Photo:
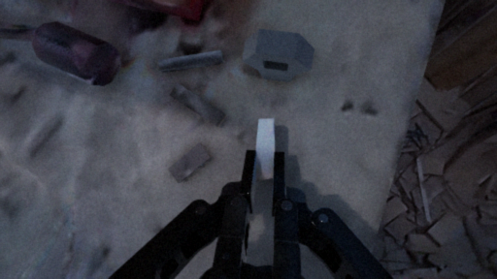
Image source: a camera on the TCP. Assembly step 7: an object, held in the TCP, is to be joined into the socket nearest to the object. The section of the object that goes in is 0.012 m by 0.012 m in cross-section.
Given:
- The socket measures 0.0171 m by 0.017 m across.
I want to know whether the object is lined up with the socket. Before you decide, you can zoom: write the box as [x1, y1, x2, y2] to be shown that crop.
[190, 20, 380, 210]
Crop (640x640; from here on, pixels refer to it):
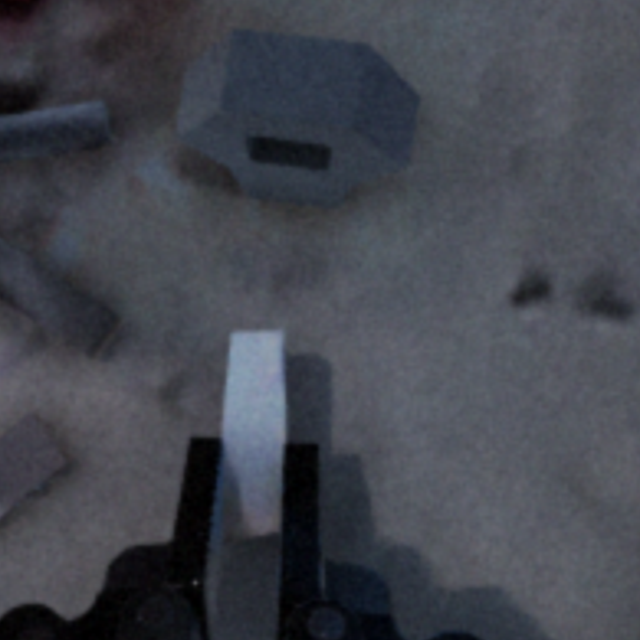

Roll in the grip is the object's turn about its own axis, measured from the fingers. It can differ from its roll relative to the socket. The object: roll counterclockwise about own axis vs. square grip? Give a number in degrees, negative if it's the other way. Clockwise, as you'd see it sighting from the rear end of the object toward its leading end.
-1

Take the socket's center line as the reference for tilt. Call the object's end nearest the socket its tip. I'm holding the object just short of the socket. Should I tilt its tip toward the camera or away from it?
Away from the camera.

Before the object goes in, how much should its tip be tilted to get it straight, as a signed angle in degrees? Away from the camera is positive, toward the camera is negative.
+6°

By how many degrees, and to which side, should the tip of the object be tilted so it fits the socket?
8° to the right

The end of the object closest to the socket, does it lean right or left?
It leans left.

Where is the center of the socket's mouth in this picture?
(288,153)

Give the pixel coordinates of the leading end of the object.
(258,328)

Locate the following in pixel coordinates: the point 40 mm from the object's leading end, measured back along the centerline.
(251,517)

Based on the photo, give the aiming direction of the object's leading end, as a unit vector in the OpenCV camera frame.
[0.03, -0.99, -0.12]

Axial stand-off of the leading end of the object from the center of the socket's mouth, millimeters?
35.9 mm

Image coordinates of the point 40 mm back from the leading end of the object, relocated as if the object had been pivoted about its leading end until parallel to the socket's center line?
(224,518)

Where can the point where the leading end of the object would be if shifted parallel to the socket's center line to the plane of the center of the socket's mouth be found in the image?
(289,156)

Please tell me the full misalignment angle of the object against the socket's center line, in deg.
10°
